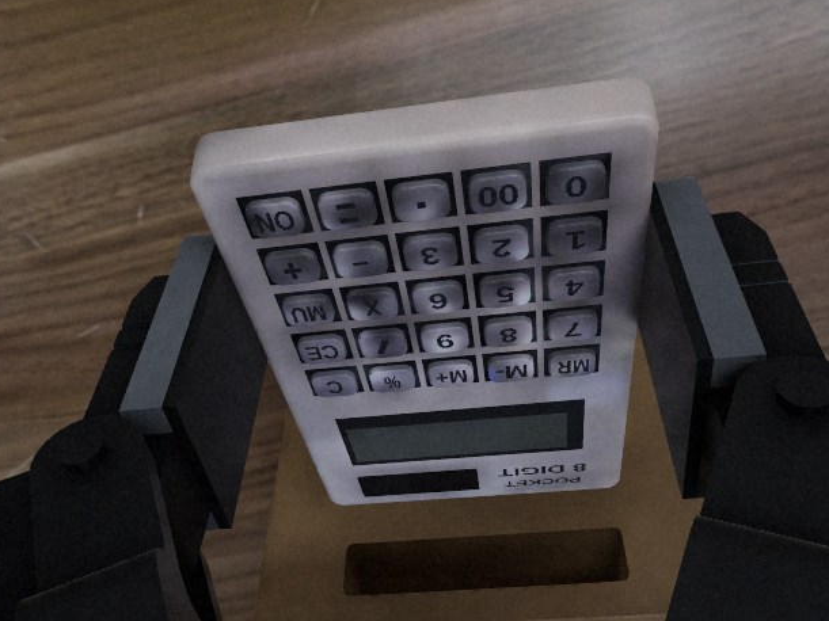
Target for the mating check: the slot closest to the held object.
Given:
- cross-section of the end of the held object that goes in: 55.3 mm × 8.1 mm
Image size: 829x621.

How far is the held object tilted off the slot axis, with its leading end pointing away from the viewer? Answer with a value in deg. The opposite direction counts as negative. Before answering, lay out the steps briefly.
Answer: If it were straight, the held object would be seen about 39° from end-on
It's seen about 29° from end-on
Its back end leans 39 - 29 = 10° toward the viewer, so its leading end points away from the viewer
So: 10
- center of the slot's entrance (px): (481, 561)
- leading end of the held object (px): (471, 481)
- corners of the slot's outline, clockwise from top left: (346, 544), (620, 526), (630, 580), (342, 596)
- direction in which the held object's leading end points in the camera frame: [0.17, 0.56, 0.81]
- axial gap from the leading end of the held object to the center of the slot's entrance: 28.1 mm
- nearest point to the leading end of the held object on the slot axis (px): (470, 479)
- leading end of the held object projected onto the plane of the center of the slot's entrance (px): (483, 563)
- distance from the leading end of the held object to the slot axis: 0.5 mm
